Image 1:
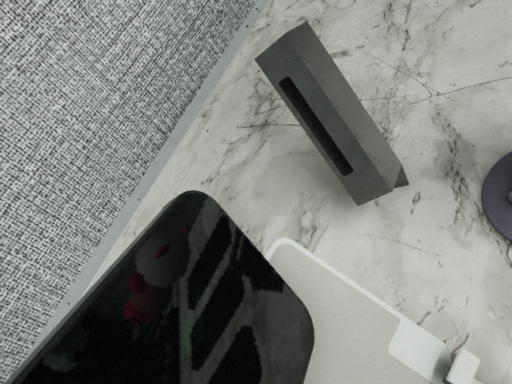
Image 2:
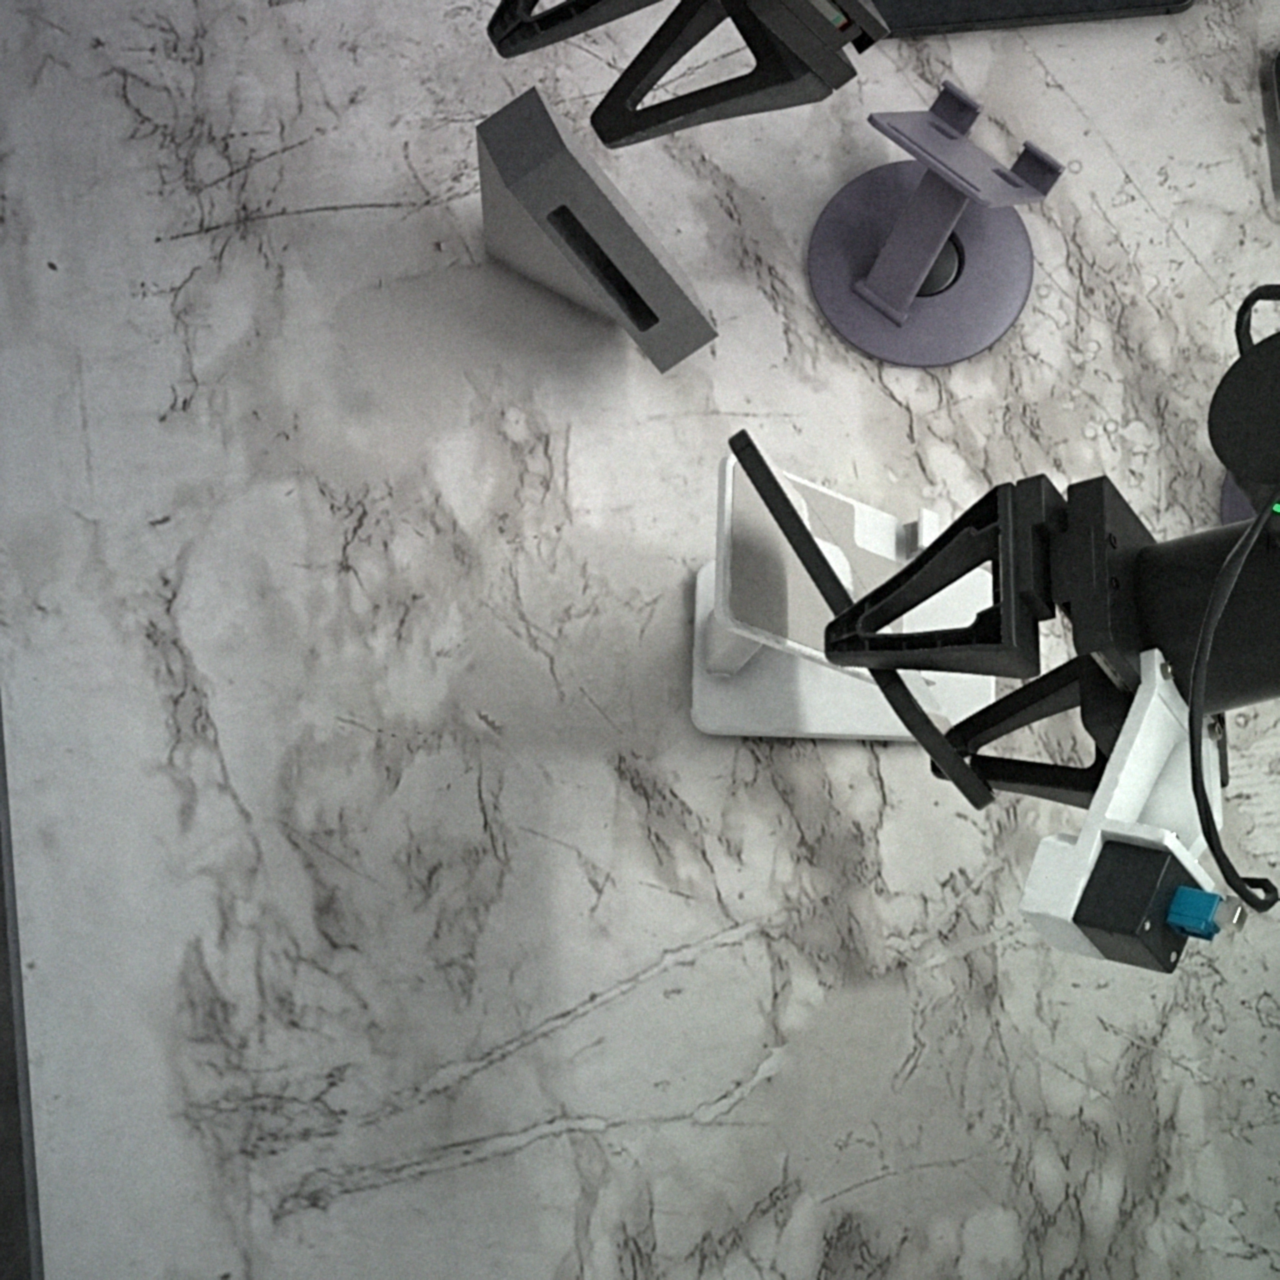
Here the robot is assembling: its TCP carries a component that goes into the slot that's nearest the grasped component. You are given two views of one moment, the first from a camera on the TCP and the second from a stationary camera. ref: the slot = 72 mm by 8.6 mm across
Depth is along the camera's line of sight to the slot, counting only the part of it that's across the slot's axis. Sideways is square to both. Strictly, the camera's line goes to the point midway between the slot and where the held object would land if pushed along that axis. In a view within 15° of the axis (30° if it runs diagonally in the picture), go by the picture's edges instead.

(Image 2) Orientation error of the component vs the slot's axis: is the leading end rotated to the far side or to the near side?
Near side

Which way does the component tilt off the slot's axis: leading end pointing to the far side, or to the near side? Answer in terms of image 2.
Near side

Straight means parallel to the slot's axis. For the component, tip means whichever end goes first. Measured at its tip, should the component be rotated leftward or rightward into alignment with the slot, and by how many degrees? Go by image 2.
Rightward, 3°

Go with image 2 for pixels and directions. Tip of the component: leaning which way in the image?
Left
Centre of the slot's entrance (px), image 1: [316, 127]
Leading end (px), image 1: [255, 256]
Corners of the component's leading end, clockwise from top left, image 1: [194, 199], [209, 190], [312, 310], [296, 314]
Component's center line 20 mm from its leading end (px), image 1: [234, 297]
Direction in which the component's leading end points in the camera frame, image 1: [0.34, -0.53, 0.77]
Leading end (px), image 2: [771, 476]
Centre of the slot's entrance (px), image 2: [603, 269]
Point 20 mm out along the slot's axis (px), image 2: [620, 302]
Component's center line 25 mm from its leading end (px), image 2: [800, 523]
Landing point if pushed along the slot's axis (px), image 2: [652, 252]
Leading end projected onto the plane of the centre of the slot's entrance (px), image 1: [346, 122]

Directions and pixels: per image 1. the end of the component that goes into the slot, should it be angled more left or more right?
right
